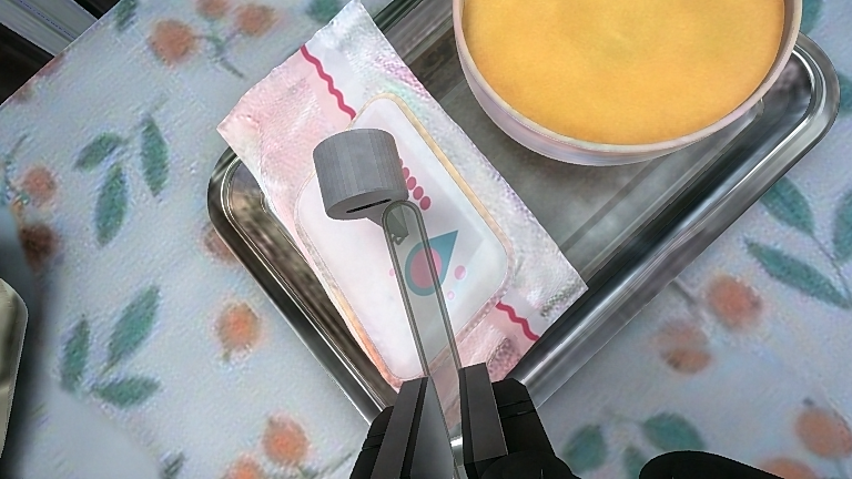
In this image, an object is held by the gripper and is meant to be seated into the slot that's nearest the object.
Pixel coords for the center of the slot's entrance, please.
[368, 206]
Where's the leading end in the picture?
[396, 200]
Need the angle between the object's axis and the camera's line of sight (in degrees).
84°
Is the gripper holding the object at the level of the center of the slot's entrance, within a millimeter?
yes
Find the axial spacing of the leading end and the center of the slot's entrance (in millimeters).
0.5 mm
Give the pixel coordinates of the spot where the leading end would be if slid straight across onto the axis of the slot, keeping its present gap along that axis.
[369, 208]
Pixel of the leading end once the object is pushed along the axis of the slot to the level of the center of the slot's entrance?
[395, 198]
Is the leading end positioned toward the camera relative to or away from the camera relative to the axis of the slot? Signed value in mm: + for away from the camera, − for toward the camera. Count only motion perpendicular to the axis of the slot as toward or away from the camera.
-0.6
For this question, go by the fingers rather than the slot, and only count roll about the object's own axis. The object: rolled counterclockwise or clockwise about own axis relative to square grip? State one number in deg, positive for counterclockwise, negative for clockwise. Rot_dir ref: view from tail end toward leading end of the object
17
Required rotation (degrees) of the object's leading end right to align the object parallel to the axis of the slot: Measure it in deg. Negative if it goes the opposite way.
1
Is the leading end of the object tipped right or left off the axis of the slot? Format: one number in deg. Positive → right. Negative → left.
-1
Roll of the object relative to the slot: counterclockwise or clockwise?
counterclockwise
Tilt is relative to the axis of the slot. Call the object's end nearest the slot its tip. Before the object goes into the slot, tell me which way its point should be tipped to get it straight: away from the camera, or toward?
Away
